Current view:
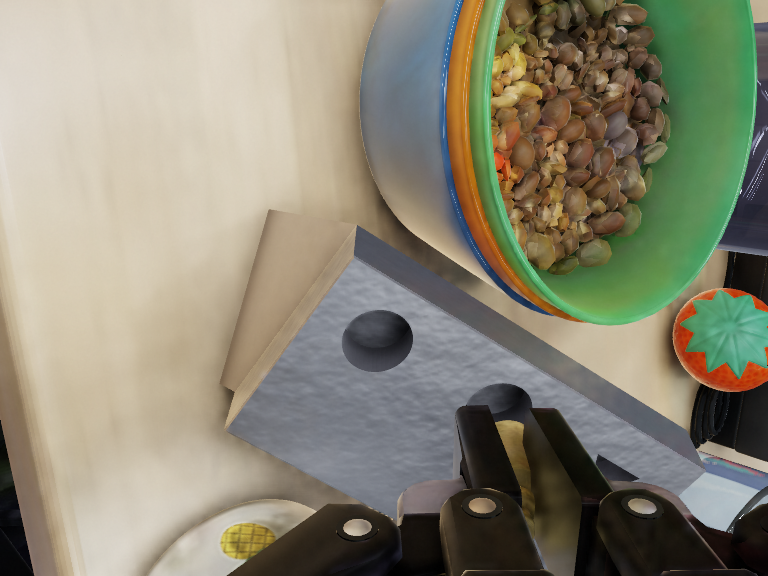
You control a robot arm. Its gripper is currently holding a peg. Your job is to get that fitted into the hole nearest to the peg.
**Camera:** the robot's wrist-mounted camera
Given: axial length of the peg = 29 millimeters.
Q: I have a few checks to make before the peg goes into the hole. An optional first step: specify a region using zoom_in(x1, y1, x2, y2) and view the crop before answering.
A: zoom_in(390, 230, 650, 490)
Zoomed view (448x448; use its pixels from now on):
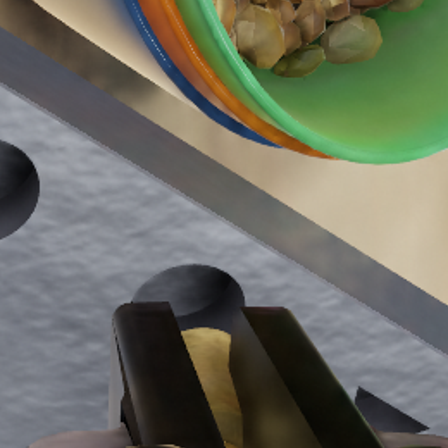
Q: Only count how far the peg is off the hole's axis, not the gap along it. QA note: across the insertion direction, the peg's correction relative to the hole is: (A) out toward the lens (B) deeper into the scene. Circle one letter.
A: B
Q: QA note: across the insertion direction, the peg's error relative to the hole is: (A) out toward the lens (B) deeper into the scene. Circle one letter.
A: A
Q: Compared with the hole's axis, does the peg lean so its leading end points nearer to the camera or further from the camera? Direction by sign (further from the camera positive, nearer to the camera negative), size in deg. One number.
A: 1
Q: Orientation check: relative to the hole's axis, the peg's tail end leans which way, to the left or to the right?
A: left
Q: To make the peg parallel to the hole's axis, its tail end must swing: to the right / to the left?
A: right
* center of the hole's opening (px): (186, 313)
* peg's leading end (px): (195, 366)
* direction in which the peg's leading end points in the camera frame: [0.07, -0.47, 0.88]
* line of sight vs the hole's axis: 37 degrees
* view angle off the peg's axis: 38 degrees
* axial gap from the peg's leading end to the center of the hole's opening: 22.1 mm
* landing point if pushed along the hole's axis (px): (177, 264)
